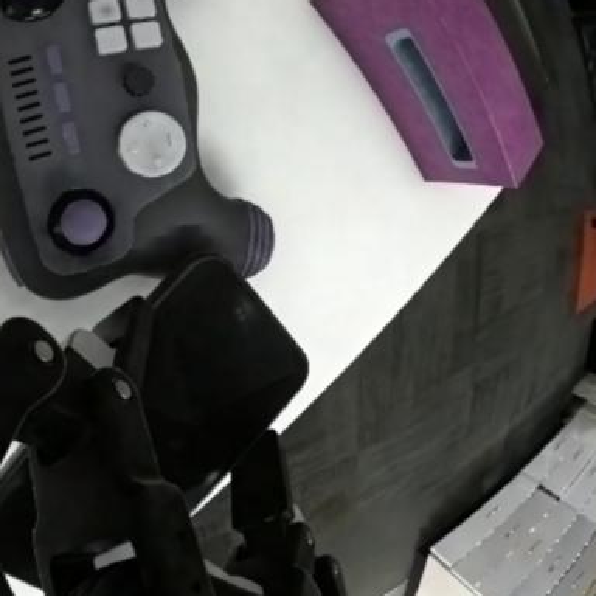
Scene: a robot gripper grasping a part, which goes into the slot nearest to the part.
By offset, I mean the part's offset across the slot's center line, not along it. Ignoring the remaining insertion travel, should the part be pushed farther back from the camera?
Yes.
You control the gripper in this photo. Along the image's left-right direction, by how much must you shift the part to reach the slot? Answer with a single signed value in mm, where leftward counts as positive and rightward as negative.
+5.6 mm
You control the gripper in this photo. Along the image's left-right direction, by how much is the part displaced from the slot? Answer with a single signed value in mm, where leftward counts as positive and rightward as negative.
-5.6 mm
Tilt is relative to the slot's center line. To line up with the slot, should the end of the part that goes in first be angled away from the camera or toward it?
toward
